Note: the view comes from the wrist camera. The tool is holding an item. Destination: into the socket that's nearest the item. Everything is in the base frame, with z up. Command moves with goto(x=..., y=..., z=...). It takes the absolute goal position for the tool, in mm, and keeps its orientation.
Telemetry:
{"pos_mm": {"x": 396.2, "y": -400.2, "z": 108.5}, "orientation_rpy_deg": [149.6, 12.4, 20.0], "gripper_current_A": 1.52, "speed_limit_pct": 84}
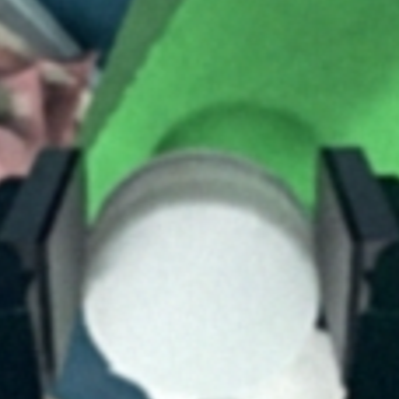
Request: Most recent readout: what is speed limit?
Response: 84%

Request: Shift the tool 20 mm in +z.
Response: goto(x=396.2, y=-400.2, z=128.5)
